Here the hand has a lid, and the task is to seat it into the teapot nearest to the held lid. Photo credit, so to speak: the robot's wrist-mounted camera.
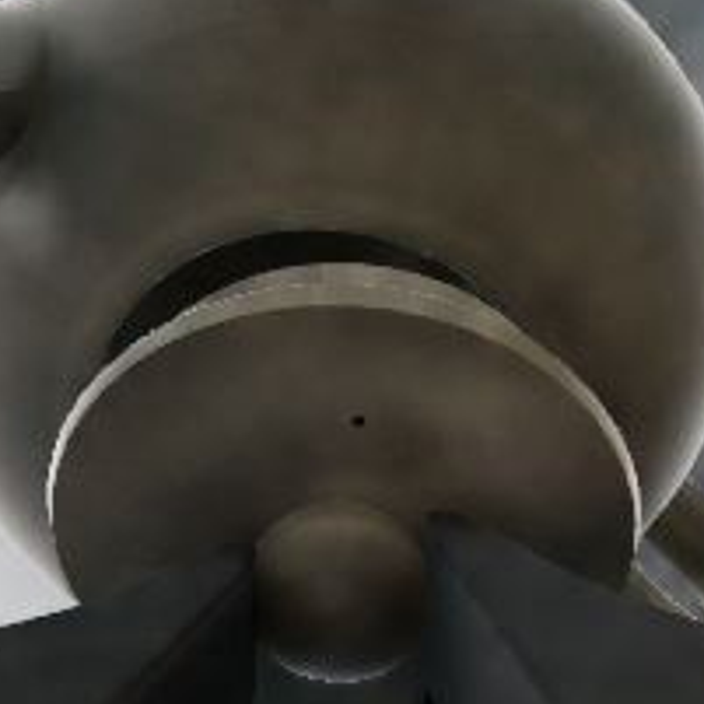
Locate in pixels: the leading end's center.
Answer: (345, 440)
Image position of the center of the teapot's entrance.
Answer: (315, 435)
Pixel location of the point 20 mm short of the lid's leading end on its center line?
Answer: (336, 638)
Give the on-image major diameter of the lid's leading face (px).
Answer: 450 px
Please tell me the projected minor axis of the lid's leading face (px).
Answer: 341 px
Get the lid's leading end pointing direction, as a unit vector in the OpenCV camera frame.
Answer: [0.05, -0.49, 0.87]
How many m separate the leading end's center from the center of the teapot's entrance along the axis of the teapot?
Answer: 0.0083 m
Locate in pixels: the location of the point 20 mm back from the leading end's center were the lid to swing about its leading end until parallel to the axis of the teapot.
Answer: (339, 612)
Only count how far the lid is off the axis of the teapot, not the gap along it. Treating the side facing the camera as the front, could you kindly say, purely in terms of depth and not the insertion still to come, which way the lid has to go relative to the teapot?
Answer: Toward the back
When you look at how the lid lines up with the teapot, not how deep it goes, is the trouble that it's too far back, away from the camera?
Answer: No
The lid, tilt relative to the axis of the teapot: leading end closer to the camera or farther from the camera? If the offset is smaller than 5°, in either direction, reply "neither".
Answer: closer
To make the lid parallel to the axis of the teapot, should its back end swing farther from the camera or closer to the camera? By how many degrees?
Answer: closer, 7°
